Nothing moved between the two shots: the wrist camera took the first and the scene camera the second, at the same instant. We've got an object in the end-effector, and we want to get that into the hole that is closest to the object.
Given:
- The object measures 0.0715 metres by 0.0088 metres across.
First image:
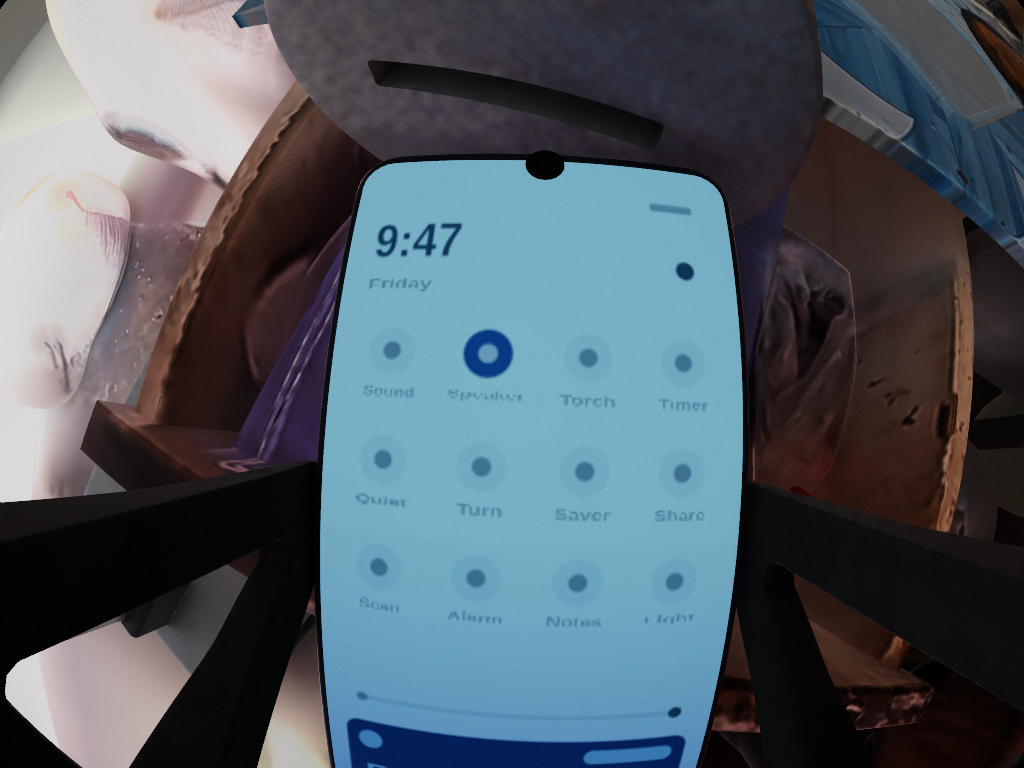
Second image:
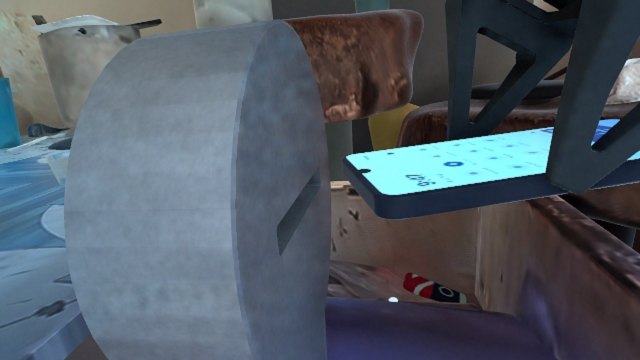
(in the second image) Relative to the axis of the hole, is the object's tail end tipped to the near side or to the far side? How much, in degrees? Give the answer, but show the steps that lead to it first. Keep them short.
If it were straight, the object would be seen about 84° from end-on
It's seen about 101° from end-on
Its tail end leans 101 - 84 = 17° to the far side, so its leading end points to the near side
=> Far side, 17°

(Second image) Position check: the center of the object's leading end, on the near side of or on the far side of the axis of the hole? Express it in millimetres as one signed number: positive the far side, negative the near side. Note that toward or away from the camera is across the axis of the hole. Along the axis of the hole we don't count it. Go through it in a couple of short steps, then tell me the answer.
The second image: leading end at (355, 182), hole at (303, 201)
The first image: leading end at (544, 164), hole at (505, 93)
Let g be the gap along the axis, d the offset away from the second image's camera, and s the offset downward in the second image
s ≈ -7.2 mm
In the second image it looks 21.7 mm out along the axis: 0.97 g + 0.24 d + 0.01 s = 21.7
In the first image it looks 13.6 mm across the axis (right is positive): 1.0 d + 0.09 s = 13.6
Solving: g = 18.9 mm, d = 14.2 mm
=> 14.2

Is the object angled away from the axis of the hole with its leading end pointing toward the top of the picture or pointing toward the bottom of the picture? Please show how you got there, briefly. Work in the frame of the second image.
Leading end at (355, 182)
50 mm back along its center line: (467, 166)
If it were straight, that would be at (481, 178)
The difference has a component of 13.9 px toward the top of the picture
At about 2.41 px/mm, that's 13.9 / 2.41 = 5.8 mm
Its tail end leans asin(5.8 / 50) = 7° that way, so its leading end points toward the bottom of the picture
=> Down

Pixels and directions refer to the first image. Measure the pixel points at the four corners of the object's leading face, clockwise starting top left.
(379, 154), (709, 167), (695, 191), (391, 178)

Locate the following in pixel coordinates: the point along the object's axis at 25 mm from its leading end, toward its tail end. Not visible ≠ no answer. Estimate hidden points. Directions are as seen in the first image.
(541, 278)

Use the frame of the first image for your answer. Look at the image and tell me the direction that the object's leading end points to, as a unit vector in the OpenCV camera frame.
[0.05, -0.99, 0.16]

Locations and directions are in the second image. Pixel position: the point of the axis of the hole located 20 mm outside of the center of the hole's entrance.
(354, 200)

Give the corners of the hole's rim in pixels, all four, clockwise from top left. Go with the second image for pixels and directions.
(319, 166), (320, 185), (279, 257), (275, 227)

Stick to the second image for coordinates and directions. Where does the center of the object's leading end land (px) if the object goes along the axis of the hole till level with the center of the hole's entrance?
(311, 183)

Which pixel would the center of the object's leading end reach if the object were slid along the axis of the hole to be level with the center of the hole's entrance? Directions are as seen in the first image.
(573, 102)
